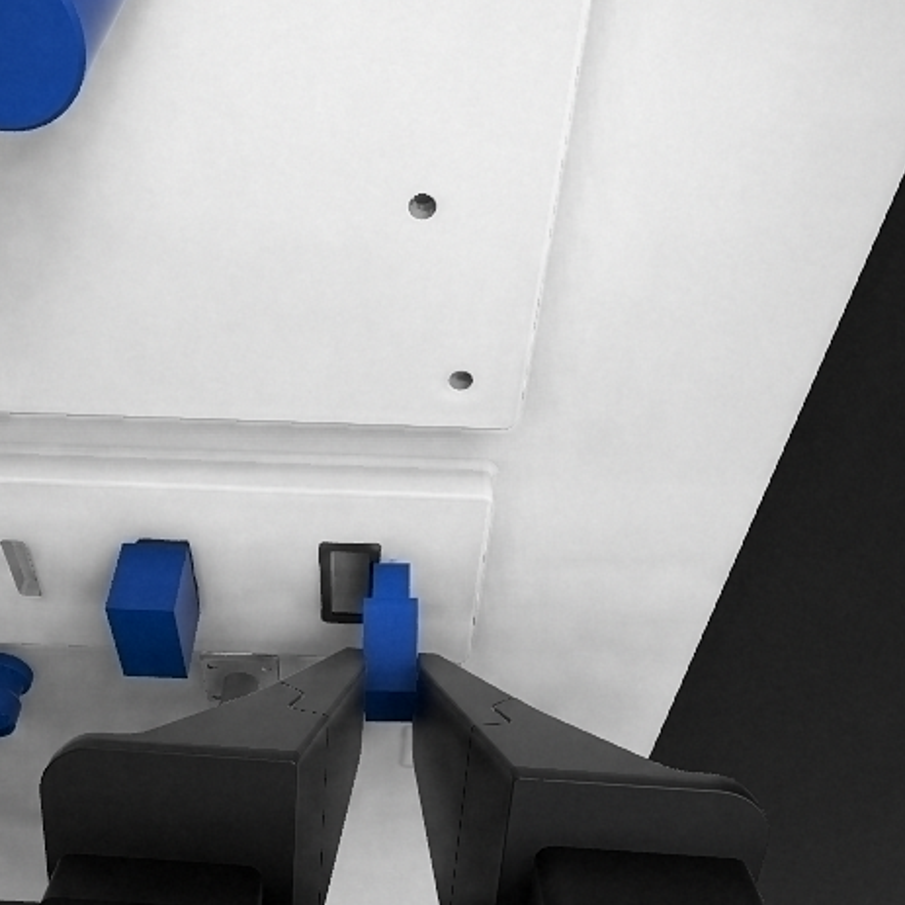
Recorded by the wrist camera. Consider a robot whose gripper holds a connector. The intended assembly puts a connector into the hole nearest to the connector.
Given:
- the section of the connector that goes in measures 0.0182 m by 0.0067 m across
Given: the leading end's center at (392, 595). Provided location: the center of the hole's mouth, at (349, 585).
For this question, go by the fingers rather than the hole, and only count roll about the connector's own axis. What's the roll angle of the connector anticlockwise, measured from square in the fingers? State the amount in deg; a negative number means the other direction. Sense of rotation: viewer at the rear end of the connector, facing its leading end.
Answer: 5
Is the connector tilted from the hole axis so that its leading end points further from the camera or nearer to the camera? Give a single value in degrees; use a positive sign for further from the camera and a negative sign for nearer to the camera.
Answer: 1
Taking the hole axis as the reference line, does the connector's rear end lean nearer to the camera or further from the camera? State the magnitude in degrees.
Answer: Nearer, 1°
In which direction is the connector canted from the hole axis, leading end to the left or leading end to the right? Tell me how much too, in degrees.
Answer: 0°
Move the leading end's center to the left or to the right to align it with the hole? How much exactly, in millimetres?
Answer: Left, 8 mm
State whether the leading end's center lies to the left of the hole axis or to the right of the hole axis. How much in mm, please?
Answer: Right, 8 mm
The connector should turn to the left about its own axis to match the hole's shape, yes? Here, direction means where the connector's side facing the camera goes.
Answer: No
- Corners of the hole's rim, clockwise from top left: (330, 551), (369, 552), (368, 617), (330, 615)
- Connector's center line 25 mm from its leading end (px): (390, 703)
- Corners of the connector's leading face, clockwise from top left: (373, 563), (409, 563), (410, 625), (377, 625)
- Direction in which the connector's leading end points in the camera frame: [0.05, -0.73, 0.68]
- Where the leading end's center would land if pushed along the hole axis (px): (393, 585)
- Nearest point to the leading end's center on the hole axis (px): (349, 594)
